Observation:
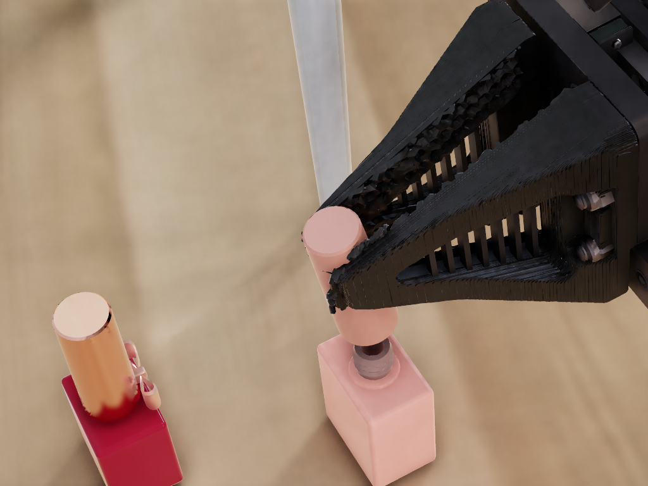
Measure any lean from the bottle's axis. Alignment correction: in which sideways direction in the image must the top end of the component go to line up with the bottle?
Right

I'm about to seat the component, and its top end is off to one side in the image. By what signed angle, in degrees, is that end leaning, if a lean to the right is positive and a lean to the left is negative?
-9°

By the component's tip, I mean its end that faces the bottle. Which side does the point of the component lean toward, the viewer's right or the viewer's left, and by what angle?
The viewer's right, 9°

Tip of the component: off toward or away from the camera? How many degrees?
Away, 4°

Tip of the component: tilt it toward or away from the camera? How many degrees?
Toward, 4°

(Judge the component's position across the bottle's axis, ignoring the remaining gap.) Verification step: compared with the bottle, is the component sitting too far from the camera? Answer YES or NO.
YES
